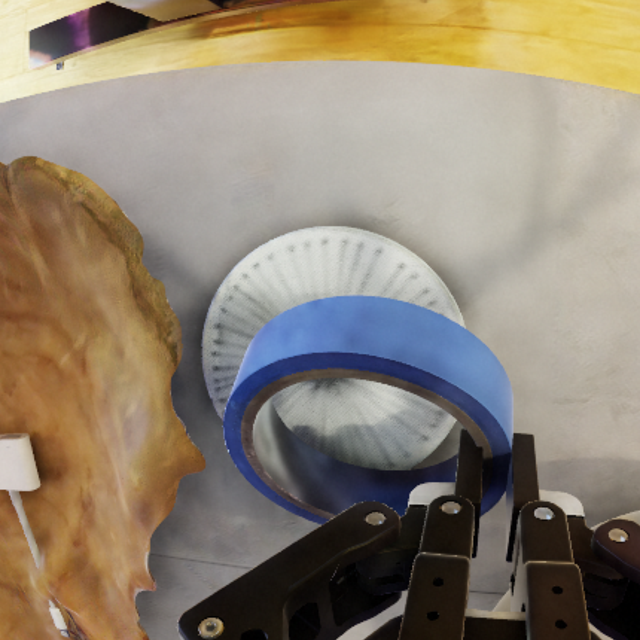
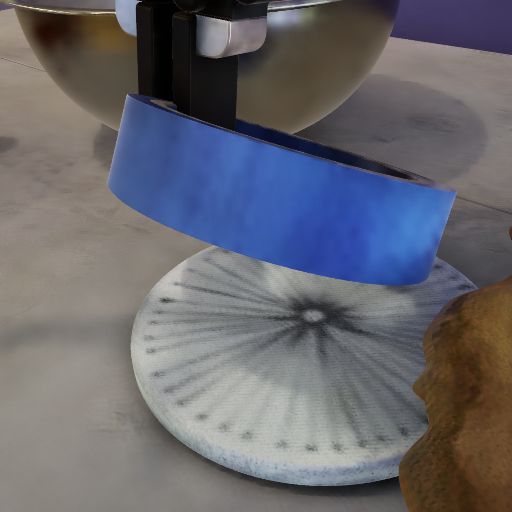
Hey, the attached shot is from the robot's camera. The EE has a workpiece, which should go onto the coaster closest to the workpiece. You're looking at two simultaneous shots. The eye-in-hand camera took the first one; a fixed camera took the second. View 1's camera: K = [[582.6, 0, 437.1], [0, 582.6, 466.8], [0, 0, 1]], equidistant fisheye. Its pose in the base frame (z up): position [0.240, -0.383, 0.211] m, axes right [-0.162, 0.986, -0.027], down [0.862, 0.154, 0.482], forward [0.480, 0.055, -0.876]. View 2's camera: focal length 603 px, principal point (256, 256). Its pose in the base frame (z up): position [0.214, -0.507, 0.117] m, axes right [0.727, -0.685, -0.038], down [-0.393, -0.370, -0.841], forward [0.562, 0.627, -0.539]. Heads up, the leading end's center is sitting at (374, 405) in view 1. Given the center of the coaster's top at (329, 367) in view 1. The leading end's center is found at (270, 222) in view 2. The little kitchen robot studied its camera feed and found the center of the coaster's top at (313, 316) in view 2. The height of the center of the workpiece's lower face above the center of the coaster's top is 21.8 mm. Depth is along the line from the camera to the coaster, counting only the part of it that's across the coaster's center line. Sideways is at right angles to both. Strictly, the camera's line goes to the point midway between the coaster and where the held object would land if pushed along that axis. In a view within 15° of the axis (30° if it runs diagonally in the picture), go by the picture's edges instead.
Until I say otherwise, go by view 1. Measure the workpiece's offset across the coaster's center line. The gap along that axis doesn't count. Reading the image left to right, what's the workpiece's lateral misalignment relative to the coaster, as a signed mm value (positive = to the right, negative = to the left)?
+20.3 mm
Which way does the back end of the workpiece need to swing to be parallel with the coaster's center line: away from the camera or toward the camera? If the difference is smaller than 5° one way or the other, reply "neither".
toward
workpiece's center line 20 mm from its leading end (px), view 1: (365, 452)
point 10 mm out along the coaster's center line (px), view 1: (324, 376)
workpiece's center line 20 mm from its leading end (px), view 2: (289, 155)
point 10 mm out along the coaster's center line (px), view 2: (314, 287)
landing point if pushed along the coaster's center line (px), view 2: (271, 283)
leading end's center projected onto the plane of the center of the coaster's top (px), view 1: (382, 383)
